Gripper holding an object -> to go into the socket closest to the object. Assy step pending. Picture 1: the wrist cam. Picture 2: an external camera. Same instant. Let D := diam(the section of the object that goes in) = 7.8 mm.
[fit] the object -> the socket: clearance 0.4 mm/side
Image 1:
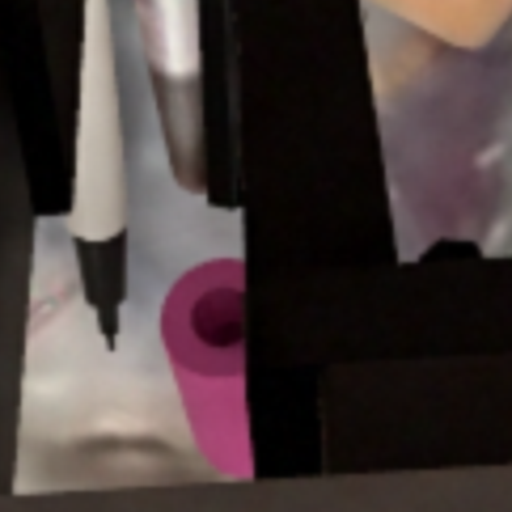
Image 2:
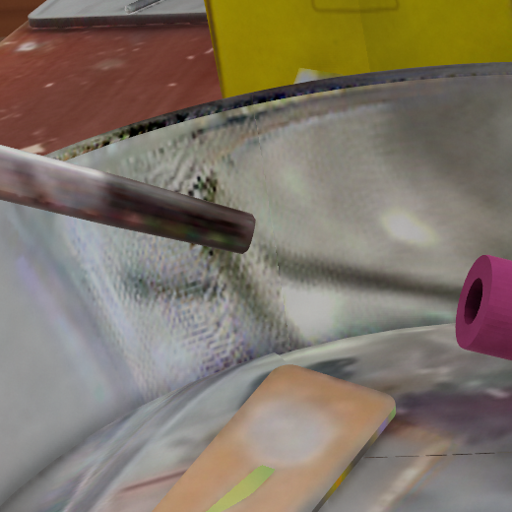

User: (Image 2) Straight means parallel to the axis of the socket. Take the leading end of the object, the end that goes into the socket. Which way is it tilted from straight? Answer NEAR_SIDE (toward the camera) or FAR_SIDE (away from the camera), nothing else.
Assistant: NEAR_SIDE
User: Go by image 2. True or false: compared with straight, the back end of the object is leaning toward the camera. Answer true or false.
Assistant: false
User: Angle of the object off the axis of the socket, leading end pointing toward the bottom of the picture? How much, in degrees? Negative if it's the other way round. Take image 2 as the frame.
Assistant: 0
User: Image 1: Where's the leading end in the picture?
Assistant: (202, 170)
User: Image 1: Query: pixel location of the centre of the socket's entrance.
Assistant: (222, 316)
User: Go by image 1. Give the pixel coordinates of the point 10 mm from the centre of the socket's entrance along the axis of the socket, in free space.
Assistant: (213, 282)
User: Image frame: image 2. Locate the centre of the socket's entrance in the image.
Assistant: (473, 301)
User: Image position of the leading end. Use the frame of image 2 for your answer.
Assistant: (251, 234)
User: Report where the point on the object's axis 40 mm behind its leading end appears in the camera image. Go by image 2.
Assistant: (23, 178)
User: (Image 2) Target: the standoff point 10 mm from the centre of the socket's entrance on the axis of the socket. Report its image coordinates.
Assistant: (419, 288)
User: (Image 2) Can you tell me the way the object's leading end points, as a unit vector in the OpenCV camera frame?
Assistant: [0.97, 0.23, 0.11]
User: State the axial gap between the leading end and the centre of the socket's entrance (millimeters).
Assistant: 40.8 mm
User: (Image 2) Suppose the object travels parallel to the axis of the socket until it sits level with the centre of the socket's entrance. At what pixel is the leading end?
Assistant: (473, 288)
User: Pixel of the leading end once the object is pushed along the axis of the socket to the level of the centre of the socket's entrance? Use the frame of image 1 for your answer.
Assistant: (241, 324)
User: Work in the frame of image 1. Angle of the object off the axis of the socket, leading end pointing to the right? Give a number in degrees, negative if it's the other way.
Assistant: -3
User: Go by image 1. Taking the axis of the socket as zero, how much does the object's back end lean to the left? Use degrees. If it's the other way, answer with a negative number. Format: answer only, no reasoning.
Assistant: -3
